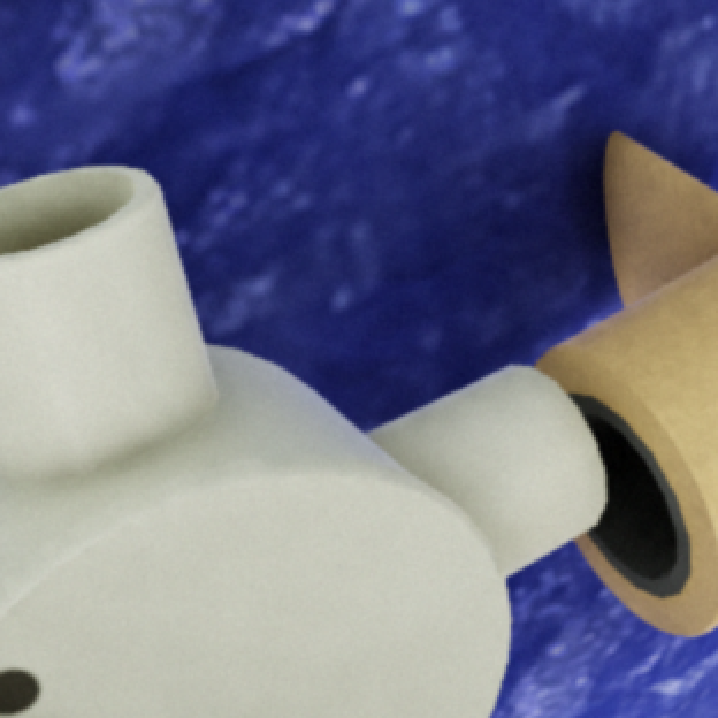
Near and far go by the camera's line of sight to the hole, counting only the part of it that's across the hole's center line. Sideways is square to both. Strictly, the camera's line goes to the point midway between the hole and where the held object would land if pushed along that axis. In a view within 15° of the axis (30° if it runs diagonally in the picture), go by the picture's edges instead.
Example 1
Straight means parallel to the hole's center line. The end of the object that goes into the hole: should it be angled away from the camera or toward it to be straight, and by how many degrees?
Toward the camera, 4°
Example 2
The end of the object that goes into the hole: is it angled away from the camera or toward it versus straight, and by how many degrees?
Away from the camera, 4°
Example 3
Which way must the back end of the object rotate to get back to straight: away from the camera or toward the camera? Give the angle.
Away from the camera, 4°
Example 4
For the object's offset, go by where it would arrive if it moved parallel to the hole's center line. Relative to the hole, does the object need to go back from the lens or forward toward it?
Forward toward the lens, 1 mm.
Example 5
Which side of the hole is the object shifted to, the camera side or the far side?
The far side, 1 mm.
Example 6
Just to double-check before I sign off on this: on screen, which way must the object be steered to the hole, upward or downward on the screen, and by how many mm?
Downward, 10 mm
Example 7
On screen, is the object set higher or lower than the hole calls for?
higher
